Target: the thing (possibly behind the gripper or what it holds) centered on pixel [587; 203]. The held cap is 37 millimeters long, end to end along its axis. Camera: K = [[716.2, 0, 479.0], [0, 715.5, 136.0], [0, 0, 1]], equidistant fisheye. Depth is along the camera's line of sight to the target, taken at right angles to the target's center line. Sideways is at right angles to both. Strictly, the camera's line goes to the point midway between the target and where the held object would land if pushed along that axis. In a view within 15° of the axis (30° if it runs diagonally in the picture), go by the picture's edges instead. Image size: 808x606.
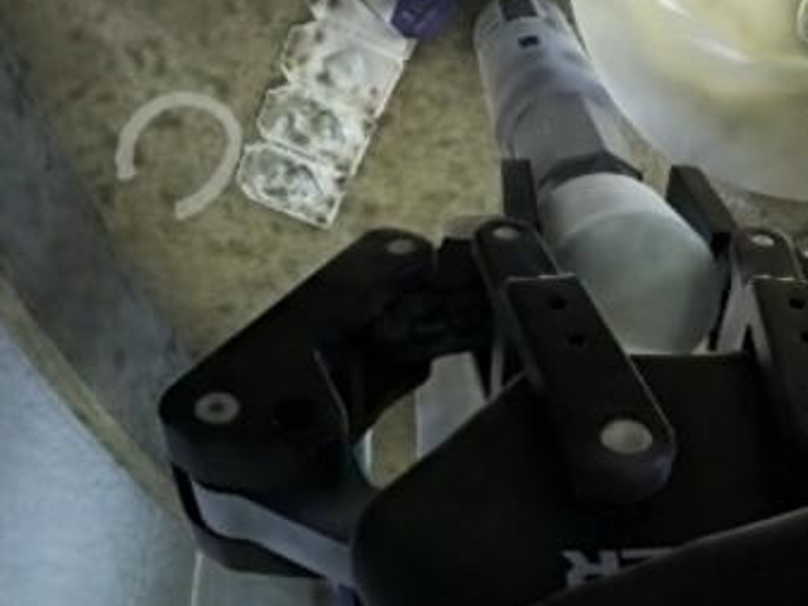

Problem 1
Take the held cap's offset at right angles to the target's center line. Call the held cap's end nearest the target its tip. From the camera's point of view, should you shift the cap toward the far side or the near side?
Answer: The near side

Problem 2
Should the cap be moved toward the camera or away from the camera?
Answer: toward the camera

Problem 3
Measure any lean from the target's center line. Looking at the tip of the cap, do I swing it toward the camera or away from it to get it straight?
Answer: Toward
